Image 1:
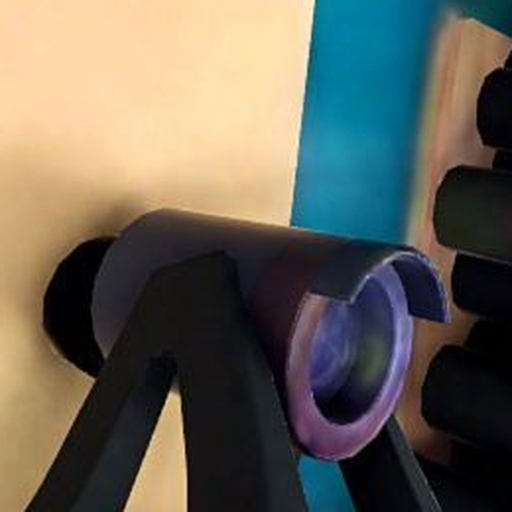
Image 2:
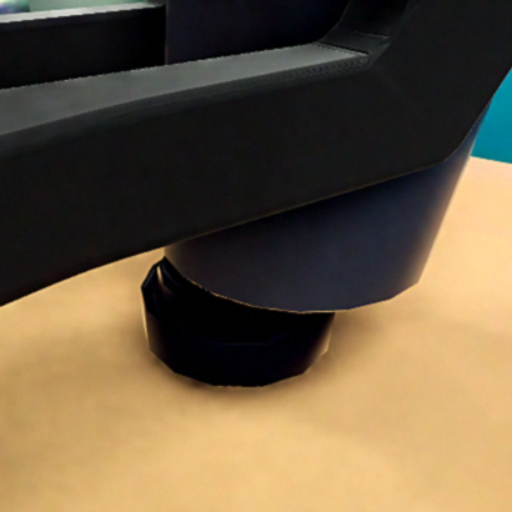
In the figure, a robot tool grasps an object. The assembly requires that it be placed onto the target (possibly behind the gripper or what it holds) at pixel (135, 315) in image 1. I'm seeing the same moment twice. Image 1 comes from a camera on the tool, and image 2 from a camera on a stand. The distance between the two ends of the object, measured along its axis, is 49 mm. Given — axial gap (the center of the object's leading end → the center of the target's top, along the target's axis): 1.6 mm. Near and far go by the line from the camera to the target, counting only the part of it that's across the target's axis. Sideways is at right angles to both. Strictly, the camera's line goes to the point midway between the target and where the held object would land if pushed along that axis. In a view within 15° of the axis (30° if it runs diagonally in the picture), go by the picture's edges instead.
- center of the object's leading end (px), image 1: (160, 291)
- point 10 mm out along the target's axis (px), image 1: (170, 331)
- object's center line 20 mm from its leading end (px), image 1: (239, 314)
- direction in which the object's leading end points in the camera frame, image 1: [-0.73, -0.02, 0.69]
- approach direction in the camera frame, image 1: [-0.71, -0.08, 0.70]
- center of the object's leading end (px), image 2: (285, 245)
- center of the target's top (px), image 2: (236, 260)
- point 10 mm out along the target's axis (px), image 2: (241, 185)
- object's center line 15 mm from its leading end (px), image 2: (309, 116)
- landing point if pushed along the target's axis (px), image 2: (284, 256)
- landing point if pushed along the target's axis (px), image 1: (155, 289)

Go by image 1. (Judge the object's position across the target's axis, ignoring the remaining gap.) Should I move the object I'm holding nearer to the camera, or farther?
I should move it nearer.

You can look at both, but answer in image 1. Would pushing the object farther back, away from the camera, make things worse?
Yes

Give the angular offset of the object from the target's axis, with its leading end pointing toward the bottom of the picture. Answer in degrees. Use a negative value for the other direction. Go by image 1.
+3.9

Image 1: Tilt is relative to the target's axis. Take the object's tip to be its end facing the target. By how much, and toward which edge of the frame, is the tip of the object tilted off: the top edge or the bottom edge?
3.9° toward the bottom edge
